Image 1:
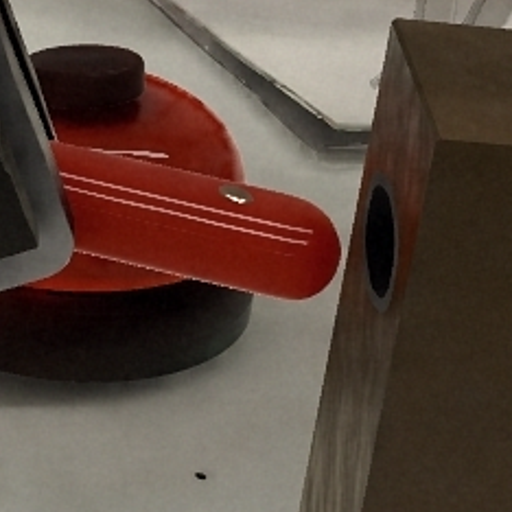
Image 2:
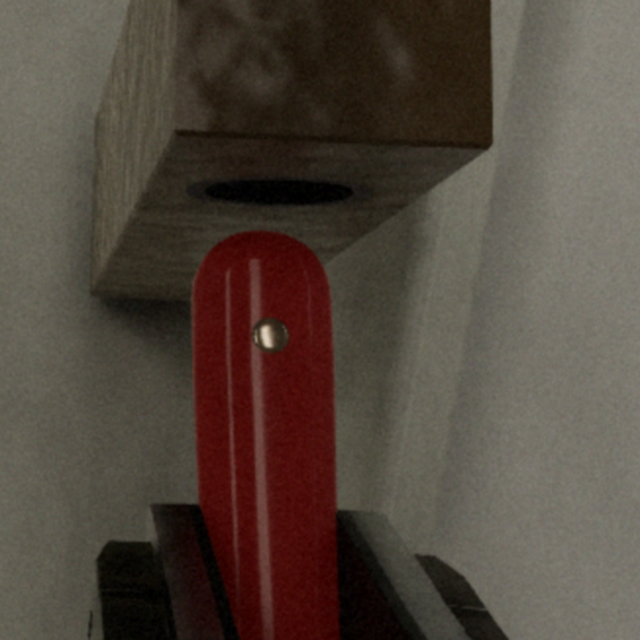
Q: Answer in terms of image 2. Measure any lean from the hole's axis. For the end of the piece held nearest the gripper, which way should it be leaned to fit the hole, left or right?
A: left

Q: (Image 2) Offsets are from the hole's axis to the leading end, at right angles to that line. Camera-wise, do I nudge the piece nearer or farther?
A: nearer

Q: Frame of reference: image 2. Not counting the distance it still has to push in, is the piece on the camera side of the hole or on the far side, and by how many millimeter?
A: On the far side, 3.5 mm.

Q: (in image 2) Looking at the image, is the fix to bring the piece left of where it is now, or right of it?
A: The fix is to bring it right.

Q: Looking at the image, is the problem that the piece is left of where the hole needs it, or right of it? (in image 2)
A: It's left of it.

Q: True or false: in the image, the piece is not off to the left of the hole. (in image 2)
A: False

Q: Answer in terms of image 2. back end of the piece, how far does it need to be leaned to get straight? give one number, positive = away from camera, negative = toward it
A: +9°

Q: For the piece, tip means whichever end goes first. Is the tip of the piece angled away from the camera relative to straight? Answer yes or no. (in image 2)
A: yes

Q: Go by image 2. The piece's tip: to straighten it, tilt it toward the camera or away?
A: Toward, by 9°.
